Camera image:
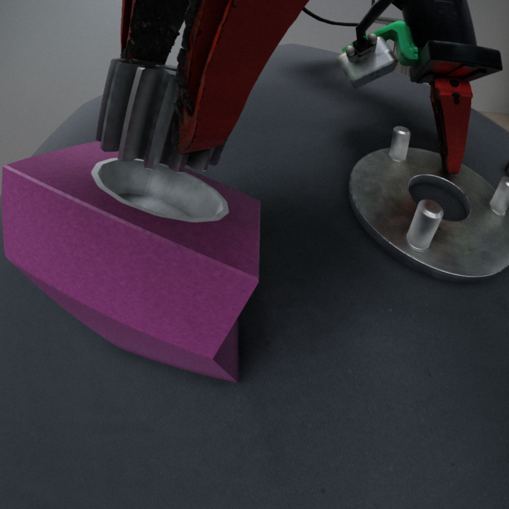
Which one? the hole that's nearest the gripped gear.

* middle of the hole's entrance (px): [162, 183]
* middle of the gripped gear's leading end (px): [158, 144]
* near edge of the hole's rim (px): [156, 211]
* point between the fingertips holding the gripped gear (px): [167, 124]
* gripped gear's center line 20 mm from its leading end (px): [175, 86]
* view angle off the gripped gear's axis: 70°
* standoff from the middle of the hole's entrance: 12.5 mm
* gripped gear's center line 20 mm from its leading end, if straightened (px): [181, 88]
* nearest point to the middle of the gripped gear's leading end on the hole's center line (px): [174, 150]
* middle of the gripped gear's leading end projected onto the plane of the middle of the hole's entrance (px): [147, 177]
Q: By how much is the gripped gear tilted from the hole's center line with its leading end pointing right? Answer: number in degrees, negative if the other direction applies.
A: +5
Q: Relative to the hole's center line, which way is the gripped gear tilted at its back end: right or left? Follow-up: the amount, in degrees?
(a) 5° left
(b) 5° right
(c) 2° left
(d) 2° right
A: a
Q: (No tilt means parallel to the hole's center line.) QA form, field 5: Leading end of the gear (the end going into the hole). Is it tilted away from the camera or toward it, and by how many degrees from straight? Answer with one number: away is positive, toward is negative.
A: 9°
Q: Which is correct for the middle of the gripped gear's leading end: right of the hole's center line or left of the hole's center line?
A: left
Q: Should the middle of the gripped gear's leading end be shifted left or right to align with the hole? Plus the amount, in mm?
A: right, 5.8 mm
